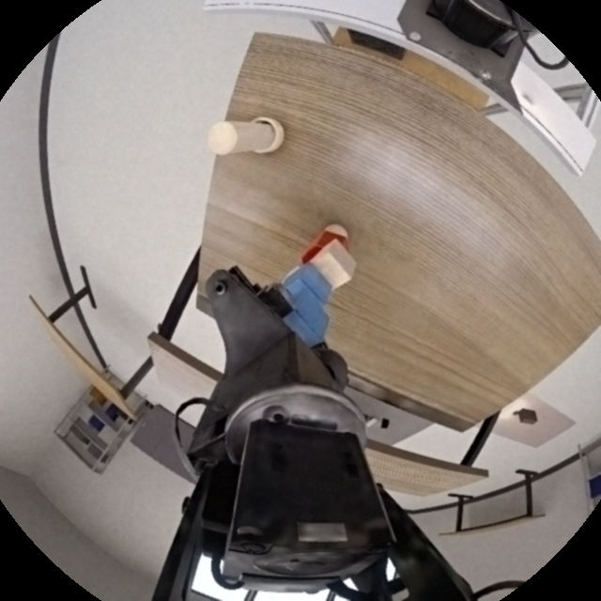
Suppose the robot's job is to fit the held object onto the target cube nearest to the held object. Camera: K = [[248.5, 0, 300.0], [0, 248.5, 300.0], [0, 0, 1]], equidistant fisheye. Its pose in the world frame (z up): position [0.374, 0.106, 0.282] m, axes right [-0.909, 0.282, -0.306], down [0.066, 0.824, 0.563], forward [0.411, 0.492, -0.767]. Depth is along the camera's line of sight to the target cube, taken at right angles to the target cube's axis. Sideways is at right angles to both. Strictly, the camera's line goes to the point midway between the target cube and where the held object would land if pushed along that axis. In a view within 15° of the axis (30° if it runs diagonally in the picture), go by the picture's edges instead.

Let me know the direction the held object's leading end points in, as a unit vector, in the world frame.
[0.09, 0.14, -0.99]
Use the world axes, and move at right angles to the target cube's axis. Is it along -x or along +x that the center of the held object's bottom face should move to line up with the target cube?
+x
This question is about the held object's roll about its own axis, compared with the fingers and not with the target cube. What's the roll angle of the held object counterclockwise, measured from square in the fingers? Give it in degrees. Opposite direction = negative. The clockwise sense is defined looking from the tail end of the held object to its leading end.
0
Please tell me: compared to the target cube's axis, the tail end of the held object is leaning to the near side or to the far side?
Near side
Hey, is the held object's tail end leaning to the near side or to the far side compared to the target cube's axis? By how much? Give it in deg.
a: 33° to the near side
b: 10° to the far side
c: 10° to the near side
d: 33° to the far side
c
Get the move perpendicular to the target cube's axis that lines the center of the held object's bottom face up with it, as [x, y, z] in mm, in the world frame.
[7.2, -0.5, 0.0]
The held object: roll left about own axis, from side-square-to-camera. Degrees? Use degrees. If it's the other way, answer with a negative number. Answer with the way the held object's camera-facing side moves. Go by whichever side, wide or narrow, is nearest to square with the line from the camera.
-27
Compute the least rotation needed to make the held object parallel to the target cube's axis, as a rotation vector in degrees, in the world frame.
[-8, 5, 0]
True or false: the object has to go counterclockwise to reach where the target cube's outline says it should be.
True.
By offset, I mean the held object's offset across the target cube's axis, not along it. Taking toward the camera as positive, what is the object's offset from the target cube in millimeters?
4.2 mm
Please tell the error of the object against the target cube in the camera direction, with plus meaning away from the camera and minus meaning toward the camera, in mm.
-4.2 mm
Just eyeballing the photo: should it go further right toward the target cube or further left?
It should go further left.
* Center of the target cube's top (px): (299, 299)
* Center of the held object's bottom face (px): (301, 312)
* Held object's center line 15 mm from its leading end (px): (295, 323)
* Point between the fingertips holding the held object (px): (291, 323)
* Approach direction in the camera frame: [0.31, -0.56, 0.77]
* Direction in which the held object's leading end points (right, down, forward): [0.26, -0.43, 0.86]
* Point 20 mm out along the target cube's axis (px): (290, 316)
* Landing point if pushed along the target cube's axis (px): (308, 299)
